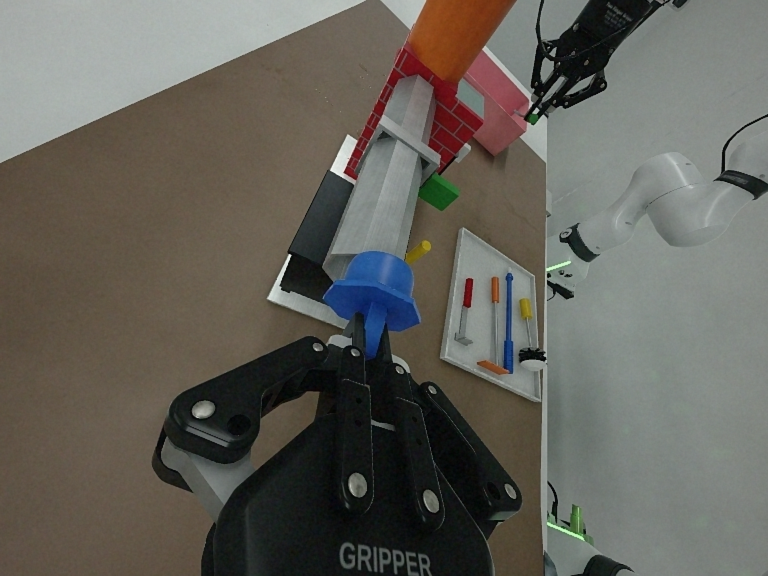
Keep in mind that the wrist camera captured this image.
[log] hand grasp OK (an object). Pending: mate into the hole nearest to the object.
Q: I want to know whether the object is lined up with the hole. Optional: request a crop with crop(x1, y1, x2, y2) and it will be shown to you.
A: crop(250, 160, 470, 380)
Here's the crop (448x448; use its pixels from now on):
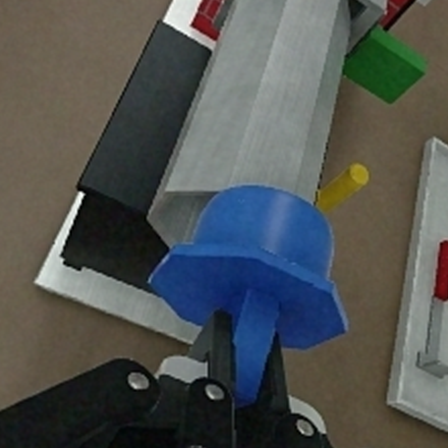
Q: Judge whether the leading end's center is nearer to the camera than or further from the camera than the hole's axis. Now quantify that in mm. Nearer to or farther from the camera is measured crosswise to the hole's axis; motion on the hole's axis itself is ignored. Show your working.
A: Leading end at (269, 226), hole at (224, 238)
Gap along the axis ≈ 1.2 mm
Pushed straight in, it lands at (269, 223)
Its miss has a component of 26.2 px nearer to the camera
Scale that way ≈ 1.39 px/mm
Offset = 26.2 / 1.39 = 18.8 mm
=> 18.8 mm nearer
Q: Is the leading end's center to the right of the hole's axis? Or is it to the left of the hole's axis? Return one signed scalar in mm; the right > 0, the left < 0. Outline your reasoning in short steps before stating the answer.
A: Leading end at (269, 226), hole at (224, 238)
Gap along the axis ≈ 1.2 mm
Pushed straight in, it lands at (269, 223)
Its miss has a component of 39.7 px to the right
Scale that way ≈ 2.68 px/mm
Offset = 39.7 / 2.68 = 14.8 mm
=> 14.8
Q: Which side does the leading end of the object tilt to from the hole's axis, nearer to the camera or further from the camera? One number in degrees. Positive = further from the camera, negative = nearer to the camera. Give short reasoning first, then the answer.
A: If it were straight, the object would be seen about 58° from end-on
It's seen about 57° from end-on
Its tail end leans 58 - 57 = 1° nearer to the camera, so its leading end points further from the camera
=> 1
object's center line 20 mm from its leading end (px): (256, 274)
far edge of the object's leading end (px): (258, 256)
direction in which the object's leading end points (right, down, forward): [0.22, -0.84, 0.50]
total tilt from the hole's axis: 1°
